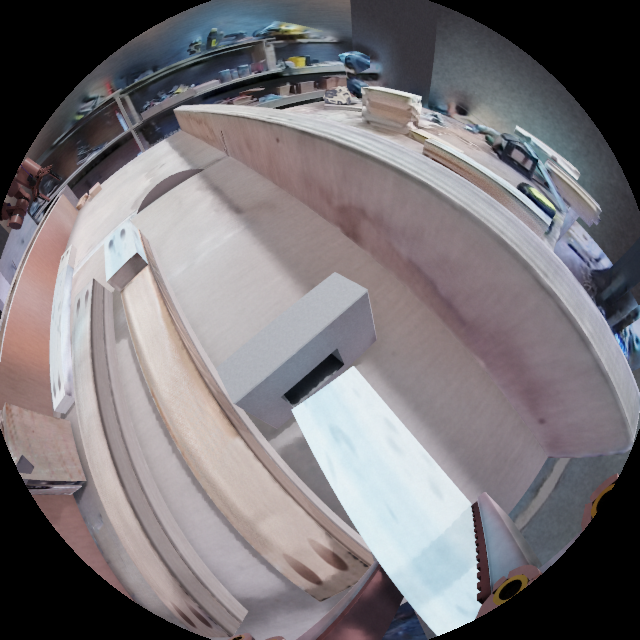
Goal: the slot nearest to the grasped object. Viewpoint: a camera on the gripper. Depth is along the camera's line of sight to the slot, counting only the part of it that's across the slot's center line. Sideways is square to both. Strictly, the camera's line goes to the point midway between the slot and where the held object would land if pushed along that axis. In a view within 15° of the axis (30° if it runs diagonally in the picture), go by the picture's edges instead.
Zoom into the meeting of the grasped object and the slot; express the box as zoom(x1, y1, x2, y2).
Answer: zoom(260, 270, 570, 580)
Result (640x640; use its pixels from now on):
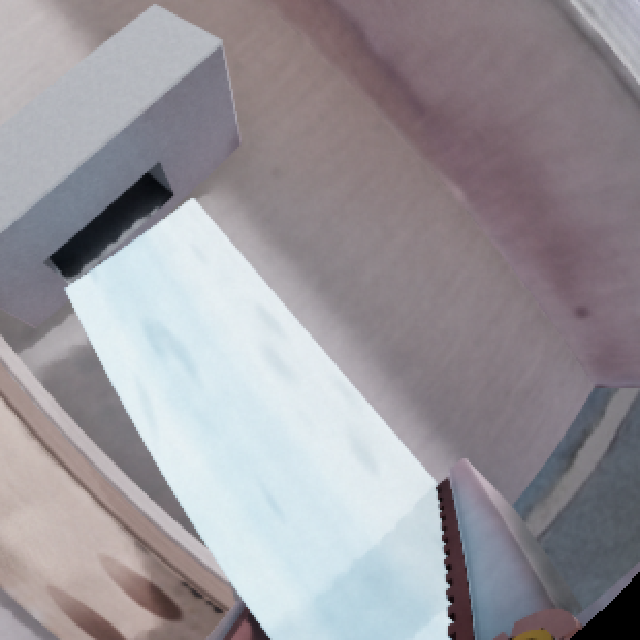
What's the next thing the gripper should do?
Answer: Swing the grasped object's back end 9° right and 8° farther from the camera, pivoting on its leading end. Twist it 3° clockwise, as seen from its back end. Then guide it straight in.
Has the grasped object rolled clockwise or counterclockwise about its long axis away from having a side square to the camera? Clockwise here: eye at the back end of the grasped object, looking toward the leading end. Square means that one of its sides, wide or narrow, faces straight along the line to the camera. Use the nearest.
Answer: counterclockwise
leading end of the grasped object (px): [142, 259]
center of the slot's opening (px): [113, 227]
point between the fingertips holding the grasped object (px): [372, 573]
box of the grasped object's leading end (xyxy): [63, 196, 212, 312]
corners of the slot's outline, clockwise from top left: [42, 262], [159, 161], [174, 195], [71, 286]
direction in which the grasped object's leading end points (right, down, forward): [-0.43, -0.49, 0.76]
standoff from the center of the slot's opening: 14 mm
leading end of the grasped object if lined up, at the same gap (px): [143, 258]
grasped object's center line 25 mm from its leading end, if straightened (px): [201, 318]
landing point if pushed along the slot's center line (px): [112, 227]
